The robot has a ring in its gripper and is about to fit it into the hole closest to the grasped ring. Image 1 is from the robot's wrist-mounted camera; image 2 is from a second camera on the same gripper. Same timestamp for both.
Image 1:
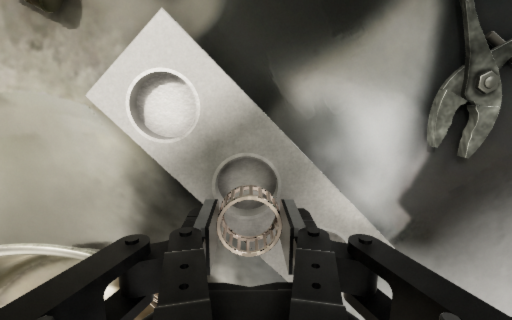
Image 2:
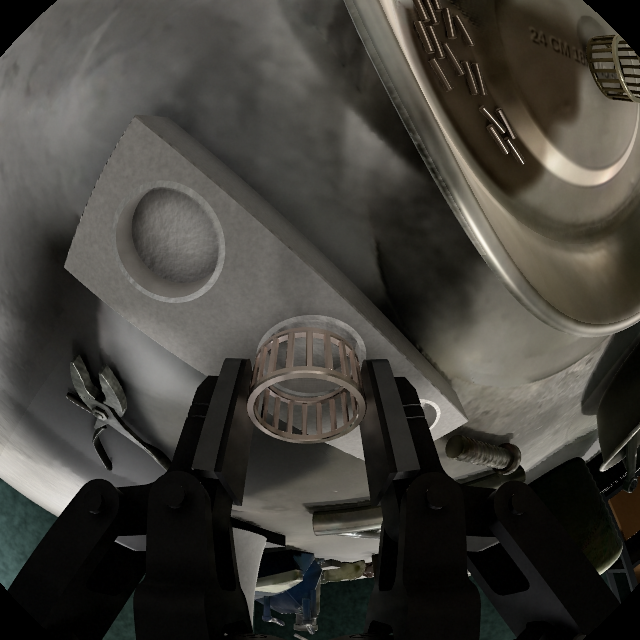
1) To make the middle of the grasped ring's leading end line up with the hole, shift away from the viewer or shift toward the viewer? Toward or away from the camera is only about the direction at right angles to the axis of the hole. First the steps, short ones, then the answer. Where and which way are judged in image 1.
Image 1: leading end at [249, 212], hole at [246, 186]
Image 2: leading end at [306, 368], hole at [311, 360]
Let g be the gap along the axis, d the offset away from image 1's camera, and s the offset to the right in image 1
s ≈ 2.4 mm
In image 1 it looks 14.4 mm out along the axis: 0.31 g + 0.95 d - 0.02 s = 14.4
In image 2 it looks 2.4 mm out along the axis: 0.68 g - 0.73 d - 0.06 s = 2.4
Solving: g = 14.9 mm, d = 10.4 mm
=> toward
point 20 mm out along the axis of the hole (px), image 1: [245, 198]
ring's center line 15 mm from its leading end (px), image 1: [249, 224]
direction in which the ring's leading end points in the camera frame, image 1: [-0.02, -0.22, 0.98]
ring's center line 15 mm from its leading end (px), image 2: [306, 405]
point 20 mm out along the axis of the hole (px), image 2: [312, 401]
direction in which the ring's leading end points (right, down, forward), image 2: [-0.03, -0.57, 0.82]
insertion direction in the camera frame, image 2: [-0.04, -0.57, 0.82]
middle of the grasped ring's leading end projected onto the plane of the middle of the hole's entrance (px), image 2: [306, 339]
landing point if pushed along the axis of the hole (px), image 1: [249, 203]
